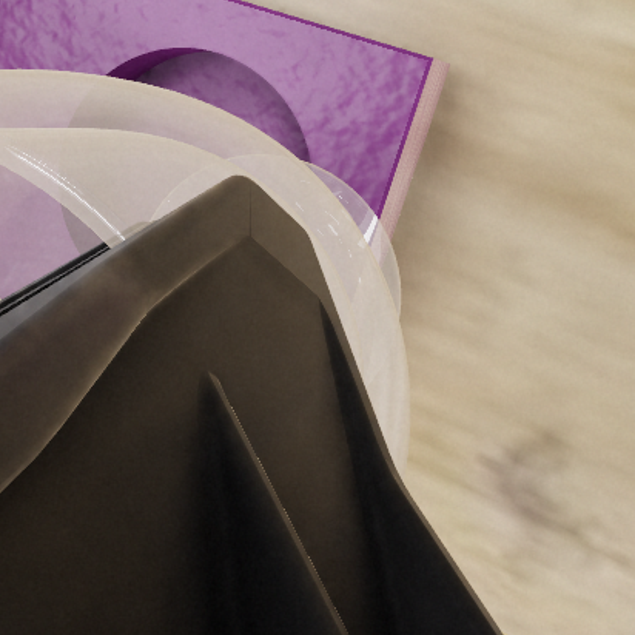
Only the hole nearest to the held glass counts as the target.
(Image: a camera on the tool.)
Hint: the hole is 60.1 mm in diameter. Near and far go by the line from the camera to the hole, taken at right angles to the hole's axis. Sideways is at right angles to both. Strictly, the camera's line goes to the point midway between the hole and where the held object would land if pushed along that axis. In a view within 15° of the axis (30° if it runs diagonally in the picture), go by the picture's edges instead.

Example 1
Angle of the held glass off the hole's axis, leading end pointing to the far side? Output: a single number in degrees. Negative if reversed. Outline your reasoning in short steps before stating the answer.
If it were straight, the held glass would be seen about 18° from end-on
It's seen about 19° from end-on
Its tail end leans 19 - 18 = 1° to the far side, so its leading end points to the near side
Answer: -1
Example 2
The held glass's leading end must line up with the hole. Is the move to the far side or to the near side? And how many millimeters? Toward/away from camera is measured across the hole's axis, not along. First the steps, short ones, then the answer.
Leading end at (265, 288), hole at (180, 182)
Gap along the axis ≈ 5.5 mm
Pushed straight in, it lands at (272, 284)
Its miss has a component of 43.9 px to the near side
Scale that way ≈ 4.3 px/mm
Offset = 43.9 / 4.3 = 10.2 mm
Answer: 10.2 mm to the far side
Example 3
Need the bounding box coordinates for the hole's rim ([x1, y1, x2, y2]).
[58, 47, 312, 316]
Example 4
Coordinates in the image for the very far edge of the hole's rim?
(69, 233)
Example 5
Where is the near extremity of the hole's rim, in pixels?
(300, 127)
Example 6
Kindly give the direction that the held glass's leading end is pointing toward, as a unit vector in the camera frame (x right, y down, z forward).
[0.34, -0.05, 0.94]
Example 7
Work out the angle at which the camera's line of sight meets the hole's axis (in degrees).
20
